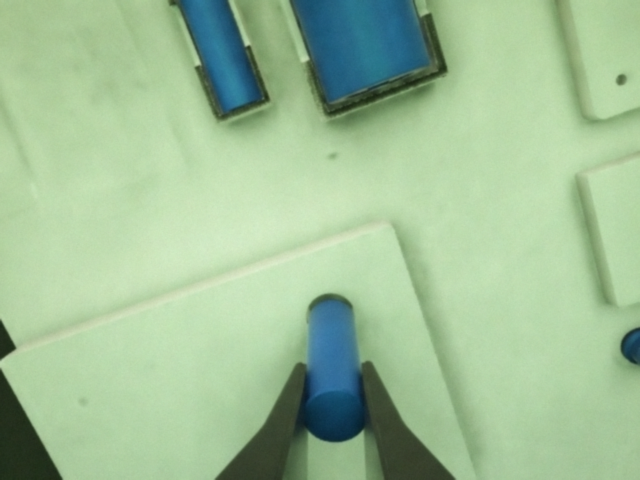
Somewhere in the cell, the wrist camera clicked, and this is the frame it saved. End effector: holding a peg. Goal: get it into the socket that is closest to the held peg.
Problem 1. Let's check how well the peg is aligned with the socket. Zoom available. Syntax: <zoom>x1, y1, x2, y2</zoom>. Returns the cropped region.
<zoom>260, 270, 440, 450</zoom>
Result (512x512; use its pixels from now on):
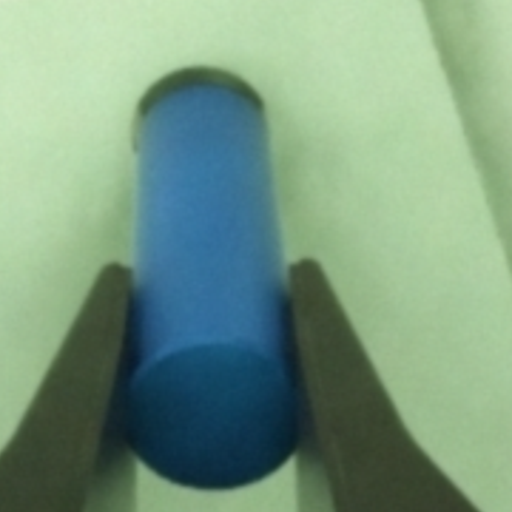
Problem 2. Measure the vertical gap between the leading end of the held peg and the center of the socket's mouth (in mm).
2 mm
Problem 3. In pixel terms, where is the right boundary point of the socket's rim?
(270, 132)
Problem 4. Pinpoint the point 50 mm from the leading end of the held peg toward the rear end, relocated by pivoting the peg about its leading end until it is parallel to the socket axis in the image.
(205, 375)
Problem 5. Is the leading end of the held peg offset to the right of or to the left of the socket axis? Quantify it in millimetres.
0 mm
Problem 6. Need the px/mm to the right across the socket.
8.2
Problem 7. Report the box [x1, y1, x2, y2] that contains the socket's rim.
[132, 68, 269, 196]
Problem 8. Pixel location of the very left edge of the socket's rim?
(131, 132)
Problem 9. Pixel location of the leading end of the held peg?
(203, 141)
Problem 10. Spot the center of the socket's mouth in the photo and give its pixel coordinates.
(201, 132)
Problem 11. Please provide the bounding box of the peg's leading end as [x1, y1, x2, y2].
[137, 81, 269, 199]
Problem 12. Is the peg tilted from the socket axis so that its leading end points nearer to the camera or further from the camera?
nearer
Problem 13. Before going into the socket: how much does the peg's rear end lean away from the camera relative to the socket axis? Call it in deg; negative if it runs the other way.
+5
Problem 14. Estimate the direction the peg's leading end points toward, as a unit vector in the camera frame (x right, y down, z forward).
[0.01, -0.31, 0.95]
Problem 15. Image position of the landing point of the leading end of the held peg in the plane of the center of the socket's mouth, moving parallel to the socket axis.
(203, 135)
